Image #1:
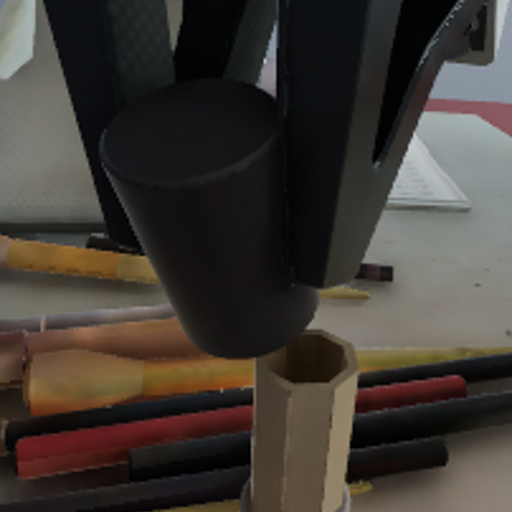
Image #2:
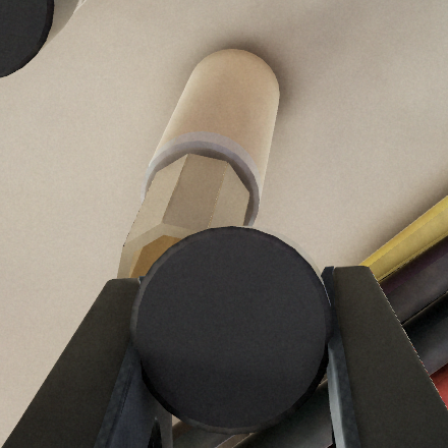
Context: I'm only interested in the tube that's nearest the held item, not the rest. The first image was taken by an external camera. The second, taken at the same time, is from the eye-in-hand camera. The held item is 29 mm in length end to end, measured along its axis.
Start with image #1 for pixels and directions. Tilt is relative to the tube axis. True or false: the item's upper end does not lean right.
true

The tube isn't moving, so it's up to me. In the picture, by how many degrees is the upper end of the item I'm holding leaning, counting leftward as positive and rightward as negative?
11°

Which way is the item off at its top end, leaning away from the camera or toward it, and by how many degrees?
Toward the camera, 20°

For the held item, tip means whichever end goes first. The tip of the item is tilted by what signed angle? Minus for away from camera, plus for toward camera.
-20°

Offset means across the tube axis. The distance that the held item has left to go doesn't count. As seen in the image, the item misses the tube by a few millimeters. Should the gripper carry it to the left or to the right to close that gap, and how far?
To the right, 7.8 mm

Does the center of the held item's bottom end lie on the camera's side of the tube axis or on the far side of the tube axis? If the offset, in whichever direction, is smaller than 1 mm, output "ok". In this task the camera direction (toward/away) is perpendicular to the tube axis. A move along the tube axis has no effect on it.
far side

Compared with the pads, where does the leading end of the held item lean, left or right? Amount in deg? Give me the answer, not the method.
0 degrees
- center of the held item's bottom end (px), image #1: (251, 304)
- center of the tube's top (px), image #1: (307, 357)
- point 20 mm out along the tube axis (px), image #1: (318, 220)
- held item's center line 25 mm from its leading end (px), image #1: (202, 155)
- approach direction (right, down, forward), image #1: [-0.12, 0.89, 0.44]
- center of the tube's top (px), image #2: (172, 279)
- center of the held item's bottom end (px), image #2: (247, 308)
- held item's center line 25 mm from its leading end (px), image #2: (233, 326)
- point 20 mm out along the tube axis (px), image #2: (145, 363)
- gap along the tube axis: 0.0048 m
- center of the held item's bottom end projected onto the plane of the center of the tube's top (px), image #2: (251, 289)
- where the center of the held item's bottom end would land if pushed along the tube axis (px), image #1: (250, 333)
